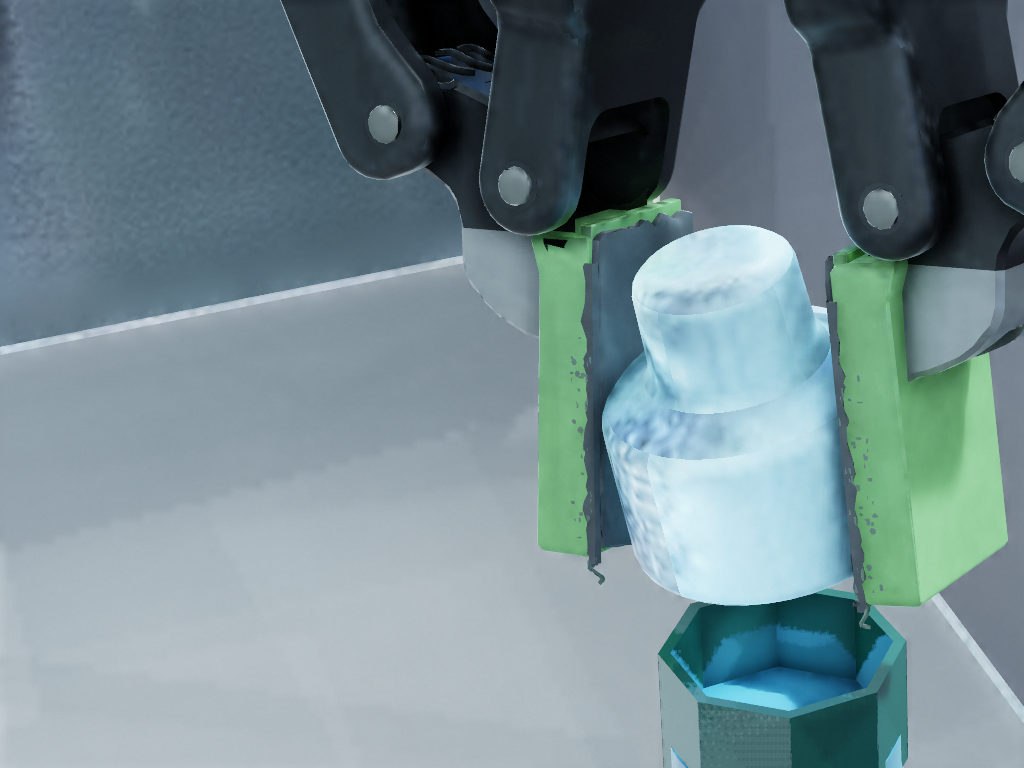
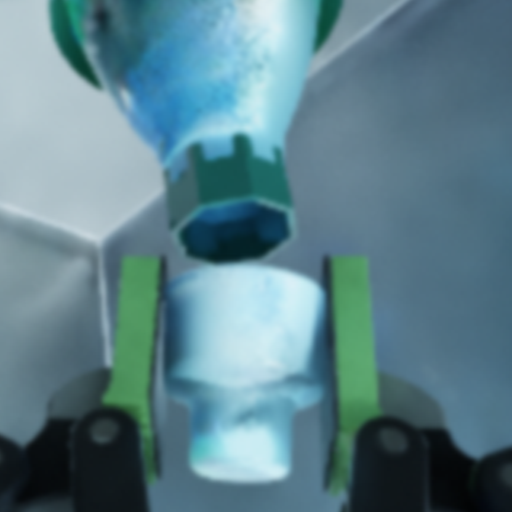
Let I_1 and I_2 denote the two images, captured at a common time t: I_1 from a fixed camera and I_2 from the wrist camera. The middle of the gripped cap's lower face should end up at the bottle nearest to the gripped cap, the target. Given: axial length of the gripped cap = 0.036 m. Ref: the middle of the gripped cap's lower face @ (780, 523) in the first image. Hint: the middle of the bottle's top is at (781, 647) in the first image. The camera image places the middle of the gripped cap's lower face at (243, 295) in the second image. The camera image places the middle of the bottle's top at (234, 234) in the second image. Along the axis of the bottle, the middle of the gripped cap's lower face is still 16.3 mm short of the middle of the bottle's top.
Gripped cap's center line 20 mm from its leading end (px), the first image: (742, 381)
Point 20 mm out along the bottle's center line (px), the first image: (776, 504)
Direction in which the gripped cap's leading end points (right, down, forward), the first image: [0.25, 0.83, 0.49]
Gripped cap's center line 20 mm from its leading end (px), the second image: (241, 390)
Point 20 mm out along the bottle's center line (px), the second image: (248, 315)
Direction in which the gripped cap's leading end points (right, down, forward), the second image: [0.06, -0.87, 0.50]
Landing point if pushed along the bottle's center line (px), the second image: (232, 230)
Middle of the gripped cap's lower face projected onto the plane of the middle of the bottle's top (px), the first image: (784, 639)
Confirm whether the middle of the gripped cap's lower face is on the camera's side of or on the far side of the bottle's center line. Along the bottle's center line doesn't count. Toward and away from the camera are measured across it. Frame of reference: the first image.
Far side
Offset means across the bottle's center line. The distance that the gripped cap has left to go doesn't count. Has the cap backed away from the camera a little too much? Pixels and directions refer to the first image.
Yes
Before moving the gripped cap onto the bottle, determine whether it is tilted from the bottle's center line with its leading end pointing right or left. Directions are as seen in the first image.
Right
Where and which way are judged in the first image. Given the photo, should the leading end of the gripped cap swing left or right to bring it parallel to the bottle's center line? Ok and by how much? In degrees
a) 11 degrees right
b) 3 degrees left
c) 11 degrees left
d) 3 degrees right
c
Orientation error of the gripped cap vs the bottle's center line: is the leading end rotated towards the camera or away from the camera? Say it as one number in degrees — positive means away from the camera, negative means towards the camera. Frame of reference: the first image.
1
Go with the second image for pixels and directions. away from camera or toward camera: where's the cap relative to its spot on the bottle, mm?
toward camera, 1.6 mm
